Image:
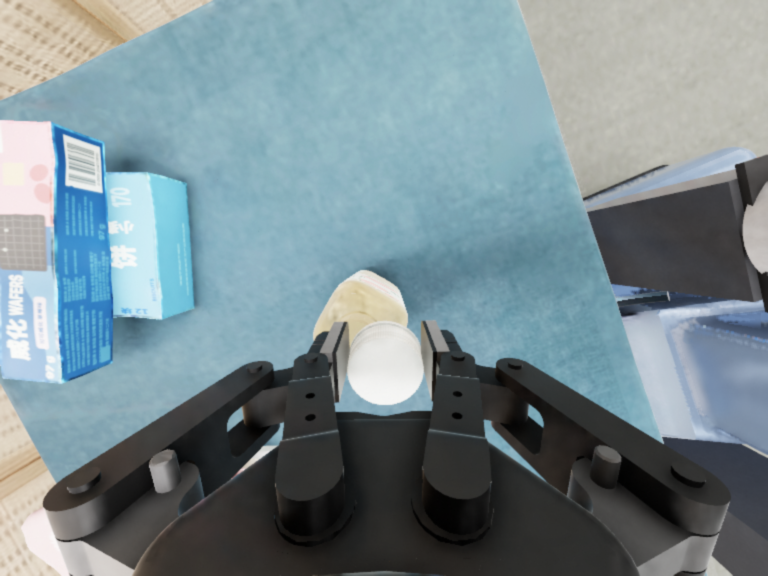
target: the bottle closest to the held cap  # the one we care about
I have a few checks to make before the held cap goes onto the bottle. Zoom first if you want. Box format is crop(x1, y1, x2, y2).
crop(290, 220, 490, 420)
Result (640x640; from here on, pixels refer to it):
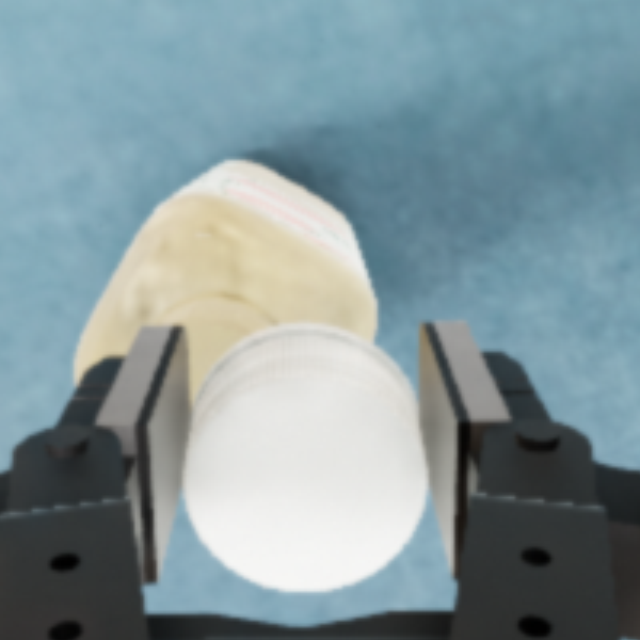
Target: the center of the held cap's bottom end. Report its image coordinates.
[304, 430]
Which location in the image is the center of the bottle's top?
[205, 404]
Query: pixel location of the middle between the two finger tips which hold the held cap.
[303, 396]
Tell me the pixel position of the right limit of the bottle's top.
[293, 419]
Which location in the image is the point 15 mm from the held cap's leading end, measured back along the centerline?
[305, 475]
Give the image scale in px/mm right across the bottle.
5.6
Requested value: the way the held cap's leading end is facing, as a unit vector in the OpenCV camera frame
[0.00, -0.25, 0.97]
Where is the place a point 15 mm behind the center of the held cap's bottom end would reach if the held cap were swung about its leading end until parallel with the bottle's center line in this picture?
[304, 462]
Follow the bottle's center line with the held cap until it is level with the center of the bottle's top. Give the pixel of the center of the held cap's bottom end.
[305, 403]
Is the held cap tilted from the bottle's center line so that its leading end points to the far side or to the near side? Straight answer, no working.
Near side
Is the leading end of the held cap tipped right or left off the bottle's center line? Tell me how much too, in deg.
Left, 2°
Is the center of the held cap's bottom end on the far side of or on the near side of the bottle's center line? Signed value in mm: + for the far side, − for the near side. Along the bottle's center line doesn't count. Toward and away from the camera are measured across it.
-3
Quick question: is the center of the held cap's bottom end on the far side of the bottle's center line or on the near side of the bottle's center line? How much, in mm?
Near side, 3 mm
